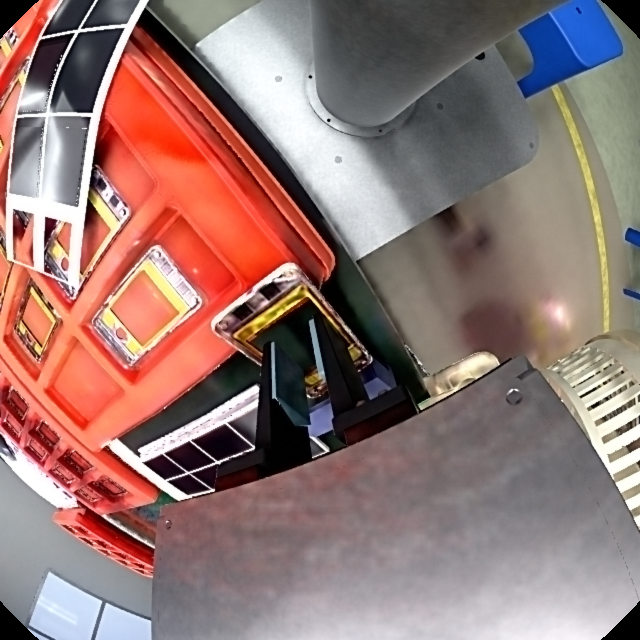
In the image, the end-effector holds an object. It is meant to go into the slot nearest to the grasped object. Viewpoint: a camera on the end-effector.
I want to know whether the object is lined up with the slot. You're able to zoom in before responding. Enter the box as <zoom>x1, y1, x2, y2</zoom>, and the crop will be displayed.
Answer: <zoom>170, 170, 490, 490</zoom>
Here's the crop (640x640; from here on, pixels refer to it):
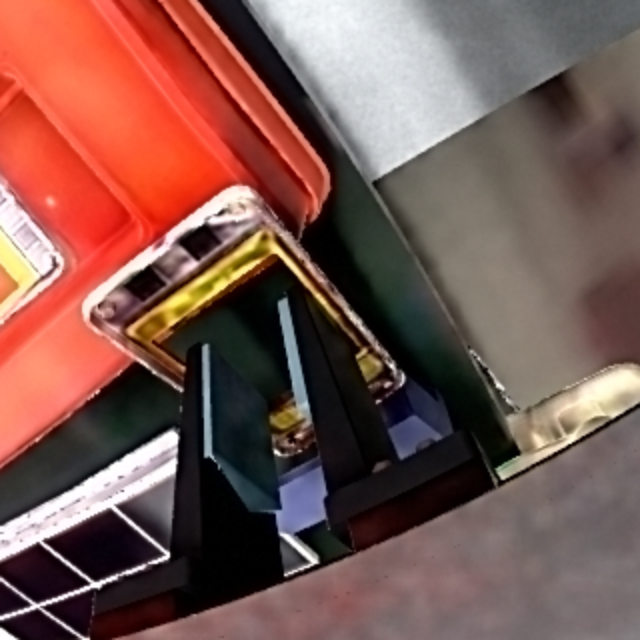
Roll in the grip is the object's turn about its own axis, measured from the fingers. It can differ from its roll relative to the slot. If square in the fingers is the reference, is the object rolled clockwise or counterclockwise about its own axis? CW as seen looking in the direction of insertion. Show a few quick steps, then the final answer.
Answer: Across its leading end, its midline runs from (288, 452) to (402, 379)
Square in the fingers, that would run from (286, 446) to (405, 385)
So it's rolled about 6° counterclockwise
Answer: Counterclockwise
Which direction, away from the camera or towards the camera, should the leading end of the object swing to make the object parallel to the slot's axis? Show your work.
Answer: Leading end at (344, 417)
50 mm back along its center line: (264, 346)
If it were straight, that would be at (250, 357)
The difference has a component of 5.7 px towards the camera
At about 2.59 px/mm, that's 5.7 / 2.59 = 2.2 mm
Its back end leans asin(2.2 / 50) = 3° that way, so its leading end points away from the camera
Answer: Towards
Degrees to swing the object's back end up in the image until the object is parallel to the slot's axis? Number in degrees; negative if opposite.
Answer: -5
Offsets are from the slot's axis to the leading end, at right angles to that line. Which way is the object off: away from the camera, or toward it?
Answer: toward
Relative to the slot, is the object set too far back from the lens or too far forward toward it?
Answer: Too far forward toward the lens, 14.3 mm.
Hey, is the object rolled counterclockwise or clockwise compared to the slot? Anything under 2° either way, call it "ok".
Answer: Counterclockwise
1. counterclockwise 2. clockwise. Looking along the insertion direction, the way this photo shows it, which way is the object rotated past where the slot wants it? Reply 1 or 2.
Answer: 1
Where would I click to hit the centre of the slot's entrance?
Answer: (307, 449)
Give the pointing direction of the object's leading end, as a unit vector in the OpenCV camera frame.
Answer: [0.48, 0.52, 0.70]
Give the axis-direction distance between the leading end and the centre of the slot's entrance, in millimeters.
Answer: 10.0
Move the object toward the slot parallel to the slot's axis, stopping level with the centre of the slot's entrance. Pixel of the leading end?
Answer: (358, 426)
